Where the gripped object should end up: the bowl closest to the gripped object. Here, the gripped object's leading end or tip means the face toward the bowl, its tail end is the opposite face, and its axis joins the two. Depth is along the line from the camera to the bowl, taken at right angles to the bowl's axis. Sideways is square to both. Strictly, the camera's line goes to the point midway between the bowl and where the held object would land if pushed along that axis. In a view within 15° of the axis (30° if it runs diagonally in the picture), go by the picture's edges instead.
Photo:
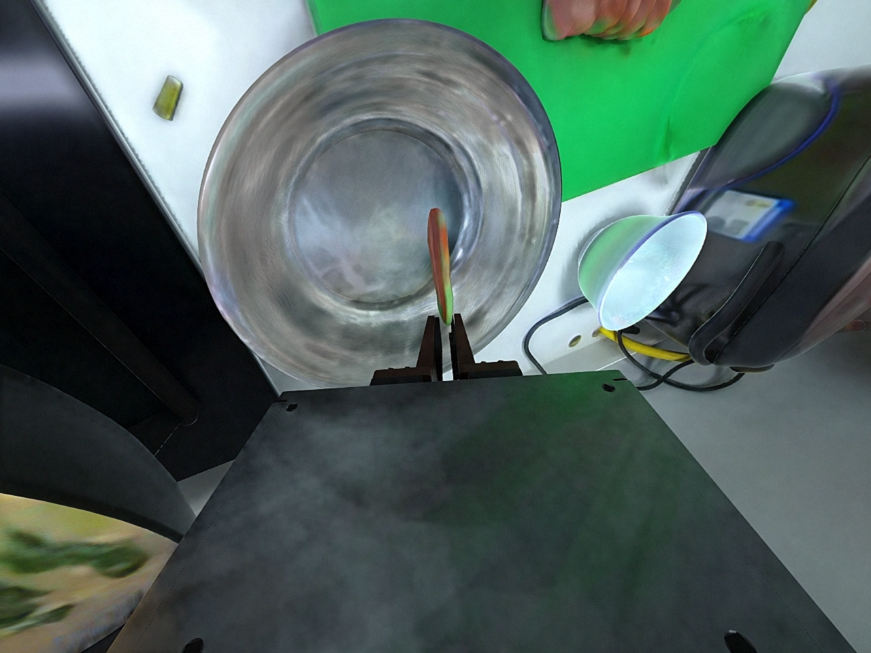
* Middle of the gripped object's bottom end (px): (434, 264)
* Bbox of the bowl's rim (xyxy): [218, 48, 549, 385]
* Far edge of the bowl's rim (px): (484, 338)
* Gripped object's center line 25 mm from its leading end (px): (446, 287)
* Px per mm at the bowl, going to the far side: 1.3
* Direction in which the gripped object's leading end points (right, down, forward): [-0.28, -0.66, 0.70]
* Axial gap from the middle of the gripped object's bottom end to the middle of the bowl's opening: 5.1 mm
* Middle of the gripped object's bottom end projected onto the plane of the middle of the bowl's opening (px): (430, 260)
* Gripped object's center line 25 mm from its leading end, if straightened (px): (453, 283)
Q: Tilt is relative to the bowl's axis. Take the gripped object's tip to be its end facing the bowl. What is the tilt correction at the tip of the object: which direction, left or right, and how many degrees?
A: Left, 9°
